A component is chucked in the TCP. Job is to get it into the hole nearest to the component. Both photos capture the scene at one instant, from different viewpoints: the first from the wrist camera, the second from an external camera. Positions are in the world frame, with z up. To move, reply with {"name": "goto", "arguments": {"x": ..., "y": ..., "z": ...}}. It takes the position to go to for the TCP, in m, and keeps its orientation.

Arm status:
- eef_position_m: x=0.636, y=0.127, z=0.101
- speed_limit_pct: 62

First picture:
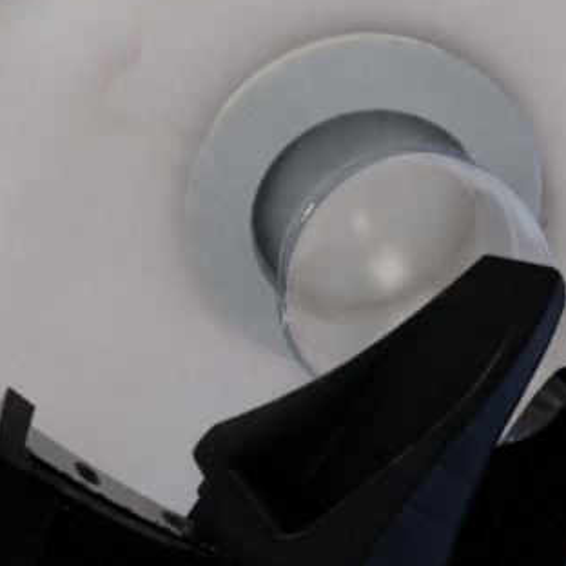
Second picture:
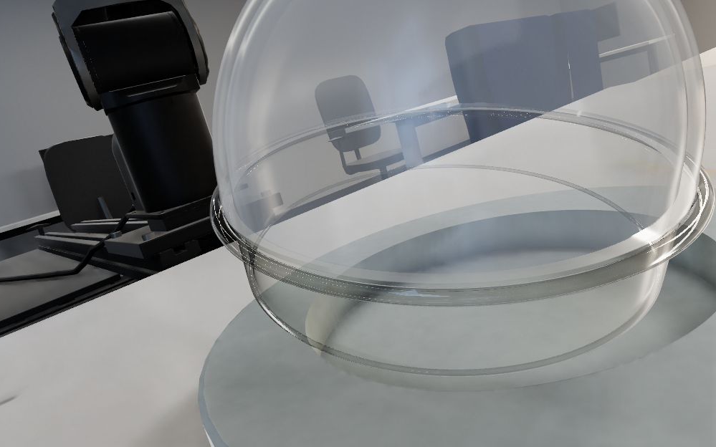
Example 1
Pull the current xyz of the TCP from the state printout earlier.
x=0.636, y=0.127, z=0.101
